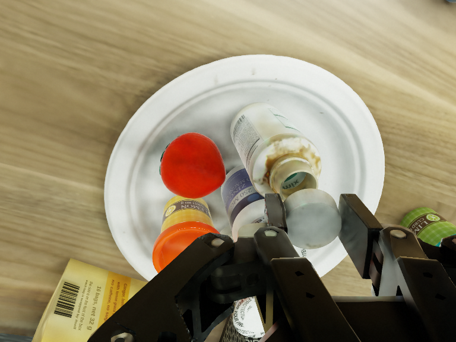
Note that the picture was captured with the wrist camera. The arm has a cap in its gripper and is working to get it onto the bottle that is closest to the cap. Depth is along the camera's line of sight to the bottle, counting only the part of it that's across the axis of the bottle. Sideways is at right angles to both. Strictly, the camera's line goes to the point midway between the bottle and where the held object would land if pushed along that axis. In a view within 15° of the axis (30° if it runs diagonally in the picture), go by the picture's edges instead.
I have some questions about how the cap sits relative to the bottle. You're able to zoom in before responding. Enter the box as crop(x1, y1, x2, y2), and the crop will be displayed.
crop(250, 140, 350, 240)
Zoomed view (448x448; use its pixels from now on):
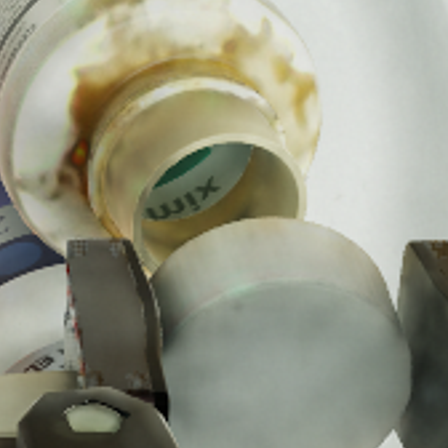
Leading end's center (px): (260, 324)

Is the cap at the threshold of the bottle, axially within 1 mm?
No
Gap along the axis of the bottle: 2.1 cm
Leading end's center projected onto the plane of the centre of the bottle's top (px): (197, 226)
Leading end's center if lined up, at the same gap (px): (286, 312)

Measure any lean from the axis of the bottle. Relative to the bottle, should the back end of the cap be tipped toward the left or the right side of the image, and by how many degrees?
Toward the right side, 9 degrees

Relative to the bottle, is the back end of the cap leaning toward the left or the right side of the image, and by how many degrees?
Toward the left side, 9 degrees
